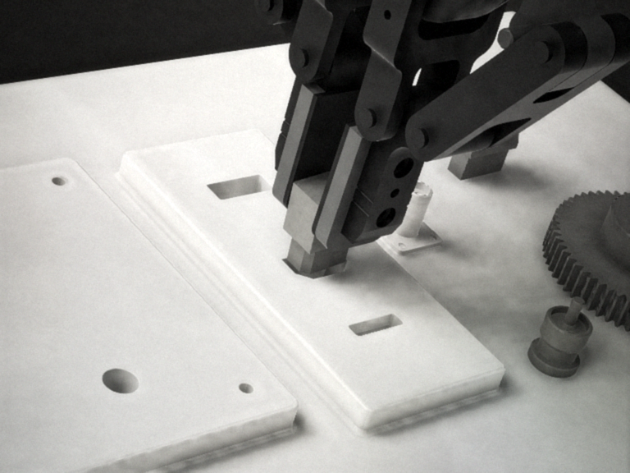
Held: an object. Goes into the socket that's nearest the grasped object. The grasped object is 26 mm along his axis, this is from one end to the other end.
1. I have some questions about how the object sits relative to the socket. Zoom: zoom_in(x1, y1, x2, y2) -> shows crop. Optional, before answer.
zoom_in(260, 180, 380, 300)
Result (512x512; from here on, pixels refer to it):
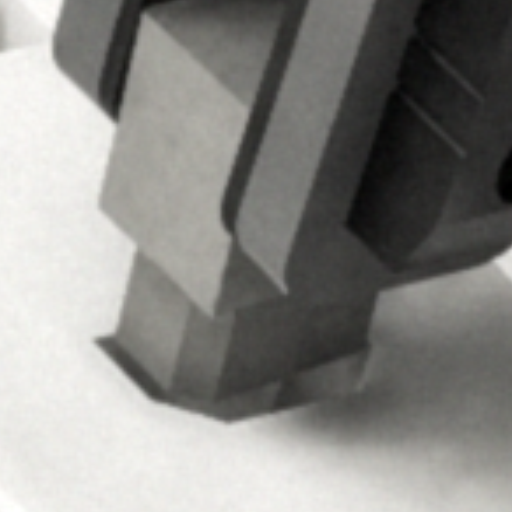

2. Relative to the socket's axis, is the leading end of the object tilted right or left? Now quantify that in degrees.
3 degrees right

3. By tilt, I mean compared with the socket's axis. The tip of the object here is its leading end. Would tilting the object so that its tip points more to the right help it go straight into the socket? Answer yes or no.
no

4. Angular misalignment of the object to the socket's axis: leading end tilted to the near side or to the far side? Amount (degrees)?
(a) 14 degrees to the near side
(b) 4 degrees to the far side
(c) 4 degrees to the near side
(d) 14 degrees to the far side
b

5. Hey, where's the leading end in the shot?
[250, 340]

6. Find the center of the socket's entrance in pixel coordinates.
[250, 357]

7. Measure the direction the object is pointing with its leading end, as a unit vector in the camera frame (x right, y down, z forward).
[-0.19, 0.77, 0.61]

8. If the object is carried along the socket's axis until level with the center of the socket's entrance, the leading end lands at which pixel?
[246, 354]

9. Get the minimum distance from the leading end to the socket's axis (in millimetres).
0.3
